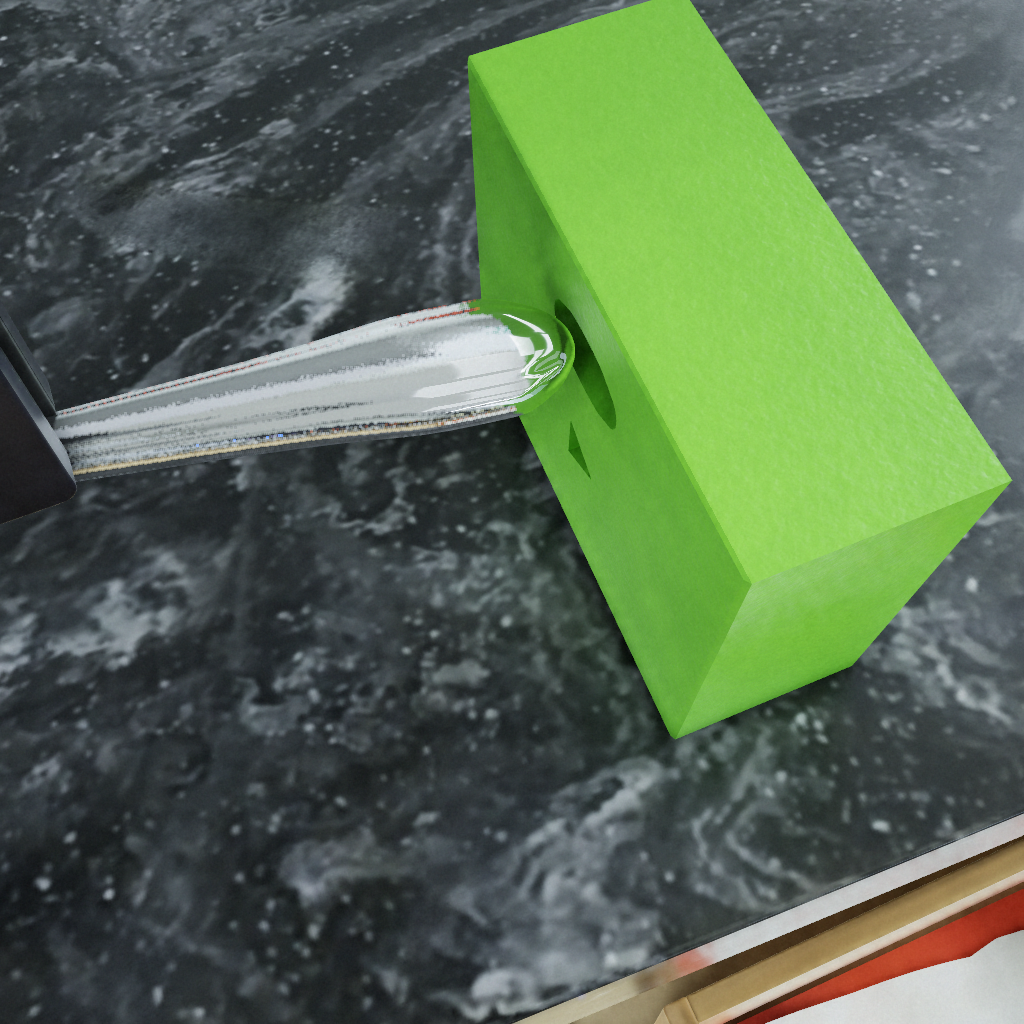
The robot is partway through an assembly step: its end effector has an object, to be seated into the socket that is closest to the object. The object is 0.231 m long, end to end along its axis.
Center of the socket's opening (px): (584, 363)
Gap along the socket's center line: 0.5 mm

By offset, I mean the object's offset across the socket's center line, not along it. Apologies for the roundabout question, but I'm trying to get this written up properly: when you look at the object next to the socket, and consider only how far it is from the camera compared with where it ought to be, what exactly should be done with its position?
Move it closer to the camera

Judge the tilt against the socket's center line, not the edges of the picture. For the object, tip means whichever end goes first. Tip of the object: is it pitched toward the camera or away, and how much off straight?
Away, 9°

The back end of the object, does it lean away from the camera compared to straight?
No

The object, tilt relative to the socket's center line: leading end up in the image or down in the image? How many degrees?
Down, 6°

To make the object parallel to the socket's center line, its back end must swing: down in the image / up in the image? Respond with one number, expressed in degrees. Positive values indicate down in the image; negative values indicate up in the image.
6
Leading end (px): (571, 340)
